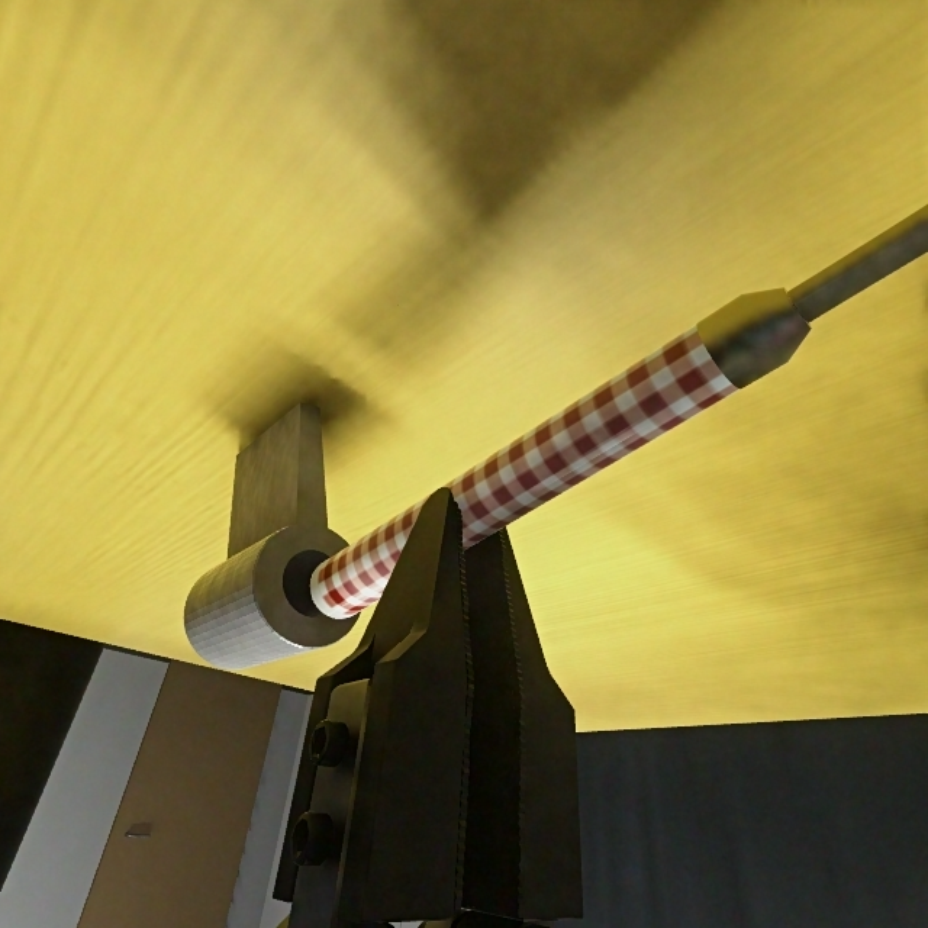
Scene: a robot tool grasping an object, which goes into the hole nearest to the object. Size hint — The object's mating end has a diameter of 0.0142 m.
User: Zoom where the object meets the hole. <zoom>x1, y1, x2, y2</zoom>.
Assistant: <zoom>220, 480, 460, 720</zoom>
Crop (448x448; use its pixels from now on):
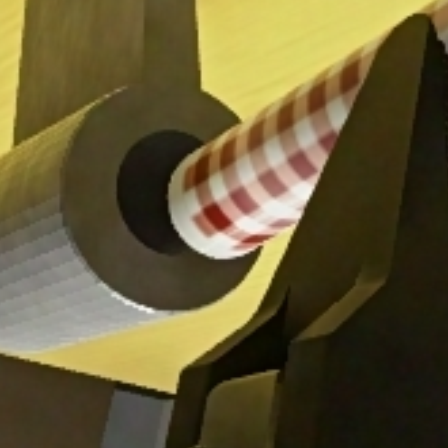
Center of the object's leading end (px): (211, 208)
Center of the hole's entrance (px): (175, 191)
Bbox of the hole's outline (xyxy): [116, 129, 229, 255]
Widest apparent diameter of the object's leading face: 109 px
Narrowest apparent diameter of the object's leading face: 92 px
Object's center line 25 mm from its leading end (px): (327, 136)
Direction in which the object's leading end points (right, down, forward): [-0.66, 0.46, 0.59]
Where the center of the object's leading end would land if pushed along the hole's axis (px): (161, 226)
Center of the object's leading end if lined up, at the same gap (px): (224, 171)
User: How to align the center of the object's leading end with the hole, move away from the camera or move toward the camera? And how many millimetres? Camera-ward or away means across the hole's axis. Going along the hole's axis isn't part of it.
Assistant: Away, 4 mm
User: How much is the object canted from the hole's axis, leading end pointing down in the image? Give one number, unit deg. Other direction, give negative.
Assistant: 7
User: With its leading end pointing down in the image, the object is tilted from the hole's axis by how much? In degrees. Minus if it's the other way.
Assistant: 7
